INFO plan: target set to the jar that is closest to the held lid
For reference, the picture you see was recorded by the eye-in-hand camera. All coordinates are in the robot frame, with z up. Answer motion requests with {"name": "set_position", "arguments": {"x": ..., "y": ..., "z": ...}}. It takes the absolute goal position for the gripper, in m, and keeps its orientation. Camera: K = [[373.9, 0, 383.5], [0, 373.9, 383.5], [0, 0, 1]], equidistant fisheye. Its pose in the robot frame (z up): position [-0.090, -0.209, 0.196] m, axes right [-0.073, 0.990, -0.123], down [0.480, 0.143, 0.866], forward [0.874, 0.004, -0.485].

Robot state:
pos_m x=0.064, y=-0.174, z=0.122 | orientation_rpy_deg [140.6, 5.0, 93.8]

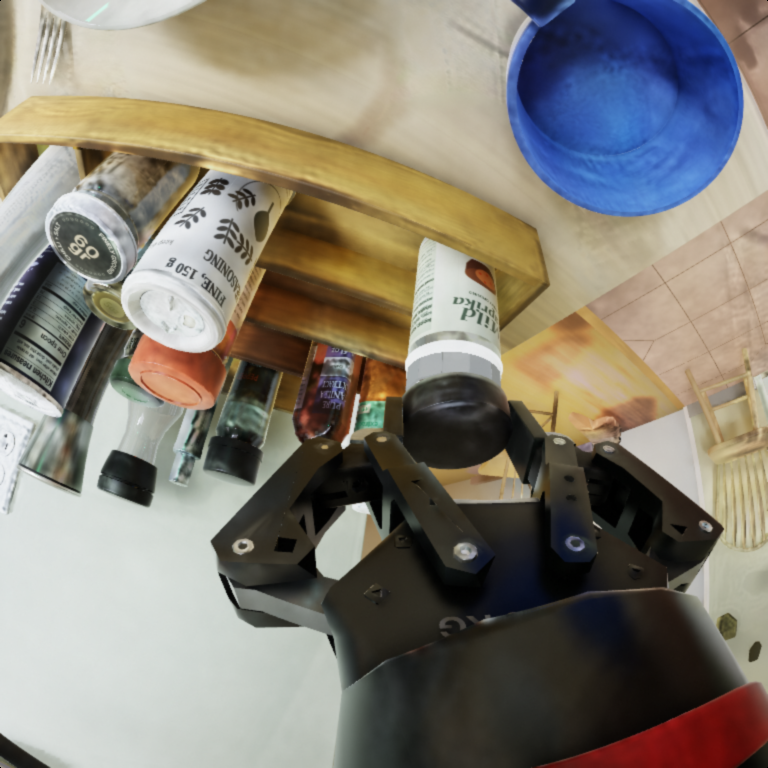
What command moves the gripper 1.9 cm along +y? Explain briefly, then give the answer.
Now at x=0.064, y=-0.174, z=0.122
Move by x=0.000, y=0.019, z=0.000
x: 0.064 + 0.000 = 0.064
y: -0.174 + 0.019 = -0.155
z: 0.122 + 0.000 = 0.122
Answer: {"name": "set_position", "arguments": {"x": 0.064, "y": -0.155, "z": 0.122}}
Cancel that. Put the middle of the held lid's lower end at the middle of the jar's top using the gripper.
{"name": "set_position", "arguments": {"x": 0.064, "y": -0.174, "z": 0.115}}
